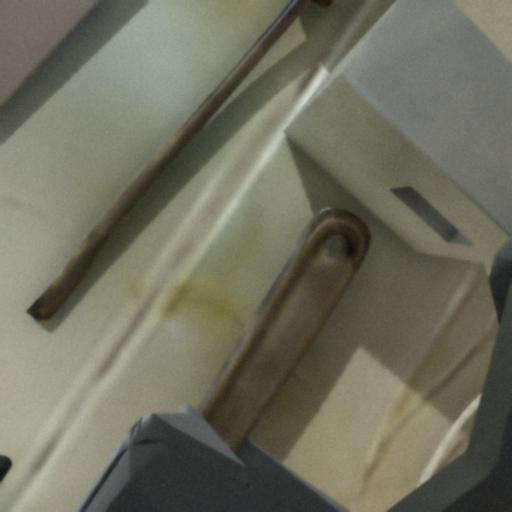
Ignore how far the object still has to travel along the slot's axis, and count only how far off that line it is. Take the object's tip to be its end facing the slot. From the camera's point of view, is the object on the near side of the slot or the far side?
The far side.
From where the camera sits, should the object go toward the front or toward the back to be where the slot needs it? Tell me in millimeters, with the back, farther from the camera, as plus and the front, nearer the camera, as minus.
-11.8 mm
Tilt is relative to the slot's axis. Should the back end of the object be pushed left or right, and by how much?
Left, 6°
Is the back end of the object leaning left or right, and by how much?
Right, 6°
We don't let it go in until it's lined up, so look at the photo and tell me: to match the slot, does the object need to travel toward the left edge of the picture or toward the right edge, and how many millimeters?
Toward the right edge, 19.7 mm
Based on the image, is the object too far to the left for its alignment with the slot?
Yes
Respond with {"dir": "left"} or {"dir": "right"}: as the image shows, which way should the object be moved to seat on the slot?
{"dir": "right"}
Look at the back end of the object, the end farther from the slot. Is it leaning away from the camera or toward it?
Away
